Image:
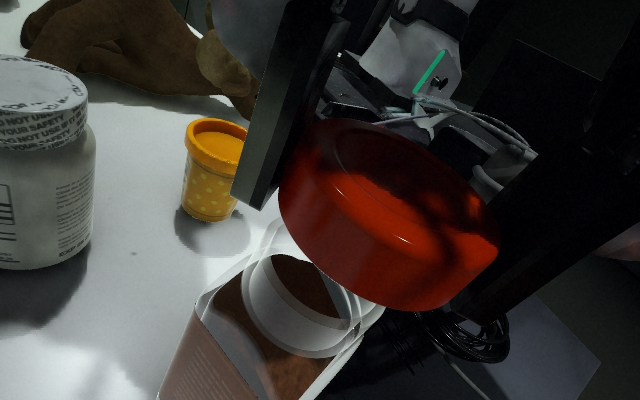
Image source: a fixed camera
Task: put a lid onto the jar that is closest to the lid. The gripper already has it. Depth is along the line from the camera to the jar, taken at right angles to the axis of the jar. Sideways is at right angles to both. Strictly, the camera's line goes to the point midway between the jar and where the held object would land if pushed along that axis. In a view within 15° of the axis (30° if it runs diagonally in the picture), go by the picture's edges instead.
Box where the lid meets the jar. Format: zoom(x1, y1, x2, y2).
zoom(150, 40, 510, 400)
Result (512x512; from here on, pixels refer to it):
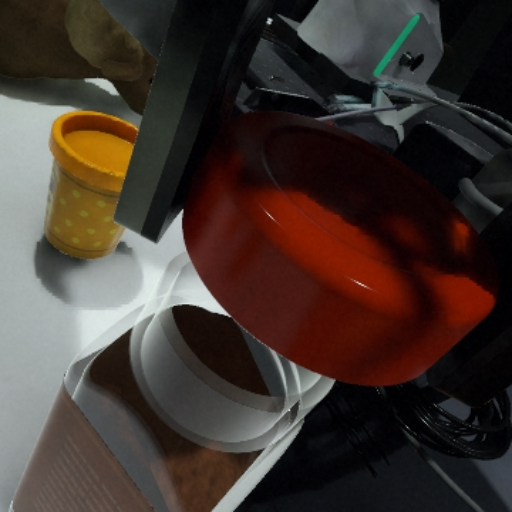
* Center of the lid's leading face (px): (315, 258)
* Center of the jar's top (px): (253, 315)
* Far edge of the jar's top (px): (288, 271)
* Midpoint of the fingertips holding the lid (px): (295, 285)
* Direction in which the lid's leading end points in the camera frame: [-0.39, 0.73, 0.56]
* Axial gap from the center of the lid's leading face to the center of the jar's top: 2.02 cm
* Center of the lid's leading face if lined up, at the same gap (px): (308, 240)
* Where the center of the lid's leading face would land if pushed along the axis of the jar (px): (256, 334)
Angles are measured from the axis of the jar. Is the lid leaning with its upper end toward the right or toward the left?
Its upper end is leaning toward the left.
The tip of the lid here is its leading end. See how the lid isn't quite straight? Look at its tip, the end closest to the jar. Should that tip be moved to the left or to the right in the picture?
Left
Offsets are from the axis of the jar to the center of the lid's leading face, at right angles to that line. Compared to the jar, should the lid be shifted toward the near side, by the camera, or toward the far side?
Toward the far side, 3.4 mm.
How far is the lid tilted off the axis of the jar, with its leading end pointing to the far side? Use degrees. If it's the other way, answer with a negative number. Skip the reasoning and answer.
2
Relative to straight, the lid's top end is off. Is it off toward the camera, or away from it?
toward
